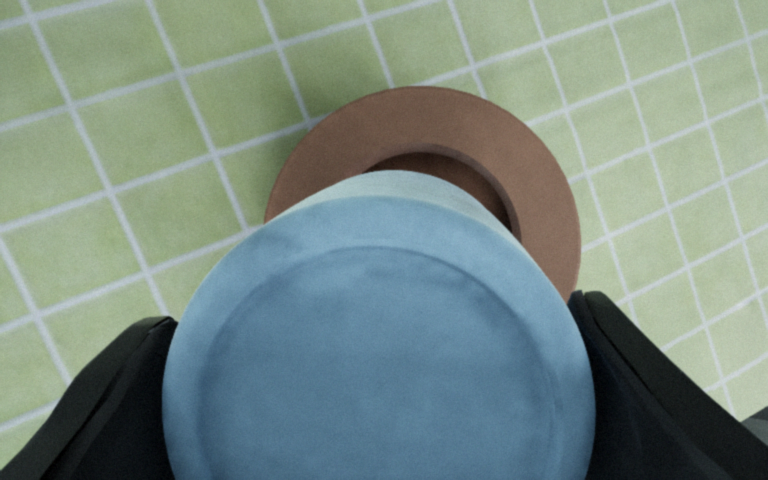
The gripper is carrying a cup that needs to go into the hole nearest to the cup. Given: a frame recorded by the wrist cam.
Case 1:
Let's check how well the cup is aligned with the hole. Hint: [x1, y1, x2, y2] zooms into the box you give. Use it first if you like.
[170, 30, 590, 450]
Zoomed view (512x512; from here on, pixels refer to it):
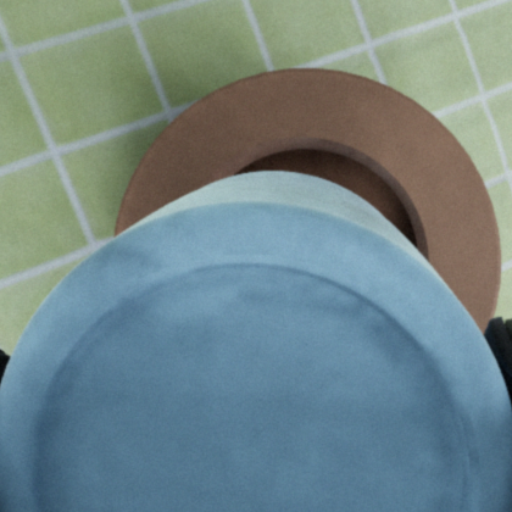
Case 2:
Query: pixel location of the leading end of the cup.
[271, 326]
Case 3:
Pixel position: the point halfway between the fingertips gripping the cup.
[257, 376]
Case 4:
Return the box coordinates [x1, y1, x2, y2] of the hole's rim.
[173, 137, 428, 390]
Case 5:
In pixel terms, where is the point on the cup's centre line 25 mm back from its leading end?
[267, 350]
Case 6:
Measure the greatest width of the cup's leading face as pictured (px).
310
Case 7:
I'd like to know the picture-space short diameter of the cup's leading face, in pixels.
303
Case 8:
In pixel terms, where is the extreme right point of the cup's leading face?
[428, 327]
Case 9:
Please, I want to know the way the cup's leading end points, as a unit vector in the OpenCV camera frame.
[0.05, -0.07, 1.00]
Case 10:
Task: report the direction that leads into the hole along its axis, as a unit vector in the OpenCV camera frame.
[0.14, -0.04, 0.99]
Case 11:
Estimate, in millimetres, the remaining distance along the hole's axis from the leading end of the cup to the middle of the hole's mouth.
Hard to tell when looking along the axis: probably 24 to 43 mm. A look from the side would settle it.
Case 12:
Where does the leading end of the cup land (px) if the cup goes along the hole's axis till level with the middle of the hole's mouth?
[285, 308]
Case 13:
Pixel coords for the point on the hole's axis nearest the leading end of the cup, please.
[286, 272]
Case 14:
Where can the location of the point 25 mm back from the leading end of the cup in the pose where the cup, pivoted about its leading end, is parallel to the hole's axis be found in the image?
[256, 346]
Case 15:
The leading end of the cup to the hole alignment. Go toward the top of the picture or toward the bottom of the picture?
Up
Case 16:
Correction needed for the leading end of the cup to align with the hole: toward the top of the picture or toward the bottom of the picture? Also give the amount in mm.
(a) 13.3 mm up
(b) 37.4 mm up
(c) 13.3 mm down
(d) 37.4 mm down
a
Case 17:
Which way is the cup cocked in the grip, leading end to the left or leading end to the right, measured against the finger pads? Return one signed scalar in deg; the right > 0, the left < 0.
3
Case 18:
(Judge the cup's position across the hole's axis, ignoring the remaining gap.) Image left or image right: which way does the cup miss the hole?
Image left
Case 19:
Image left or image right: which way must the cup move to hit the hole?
Image right
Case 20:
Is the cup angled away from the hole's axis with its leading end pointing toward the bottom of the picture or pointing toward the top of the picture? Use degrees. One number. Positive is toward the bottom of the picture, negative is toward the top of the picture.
-2
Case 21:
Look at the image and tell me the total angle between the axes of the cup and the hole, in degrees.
5
